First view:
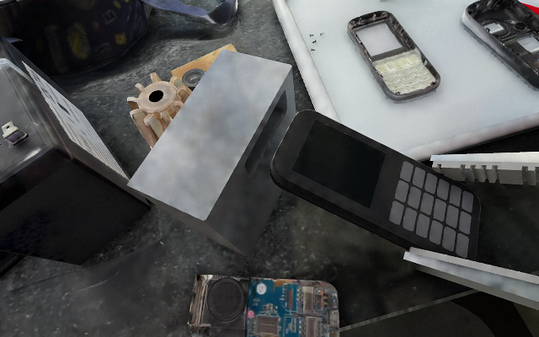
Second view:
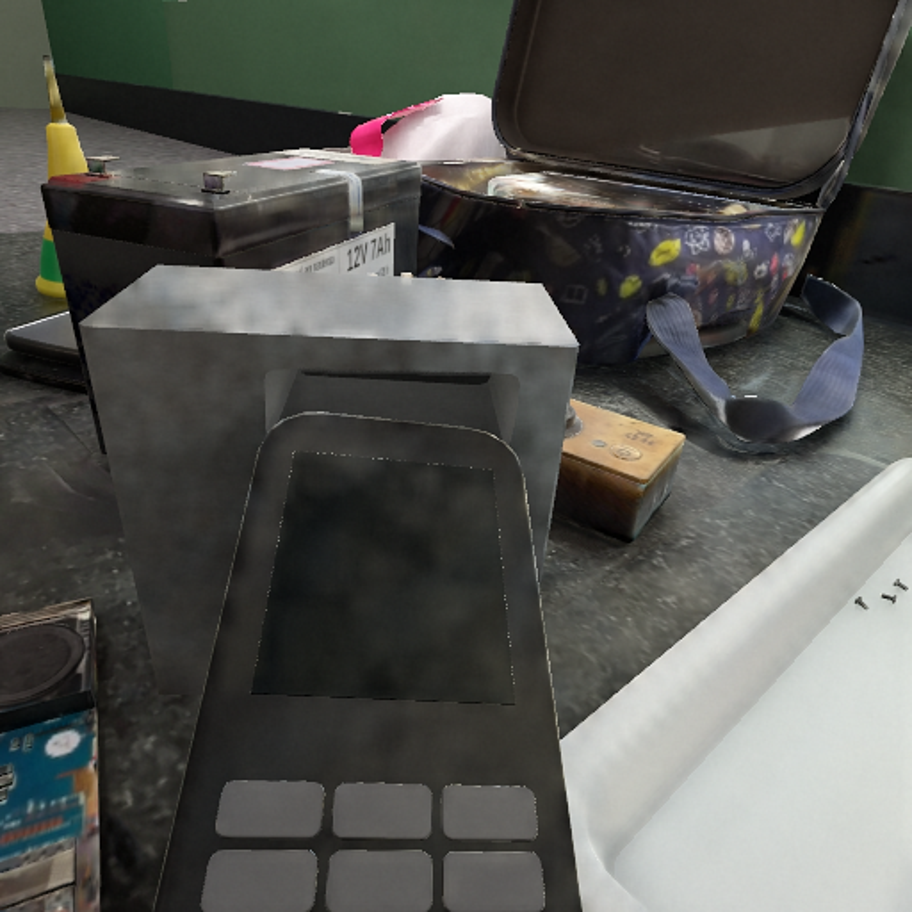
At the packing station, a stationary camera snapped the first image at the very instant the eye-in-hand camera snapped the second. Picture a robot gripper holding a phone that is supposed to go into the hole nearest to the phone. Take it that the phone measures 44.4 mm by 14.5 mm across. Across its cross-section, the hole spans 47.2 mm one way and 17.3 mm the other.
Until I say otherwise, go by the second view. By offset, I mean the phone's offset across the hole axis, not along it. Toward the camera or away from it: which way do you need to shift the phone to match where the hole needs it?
Toward
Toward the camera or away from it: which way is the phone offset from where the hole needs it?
Away
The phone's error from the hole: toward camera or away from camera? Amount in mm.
Away from camera, 3 mm.
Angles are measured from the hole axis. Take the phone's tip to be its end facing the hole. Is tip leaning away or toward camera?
toward
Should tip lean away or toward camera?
away
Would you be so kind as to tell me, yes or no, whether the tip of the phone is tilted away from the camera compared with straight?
No
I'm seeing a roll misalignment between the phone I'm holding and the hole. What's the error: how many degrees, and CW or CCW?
6.8° CW
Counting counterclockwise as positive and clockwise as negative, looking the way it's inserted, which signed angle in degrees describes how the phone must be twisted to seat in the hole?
6.8°
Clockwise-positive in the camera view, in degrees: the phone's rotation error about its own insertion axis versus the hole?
6.8°
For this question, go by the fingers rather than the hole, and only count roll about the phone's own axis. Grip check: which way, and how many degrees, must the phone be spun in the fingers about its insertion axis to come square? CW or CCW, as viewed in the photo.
CCW 6.8°
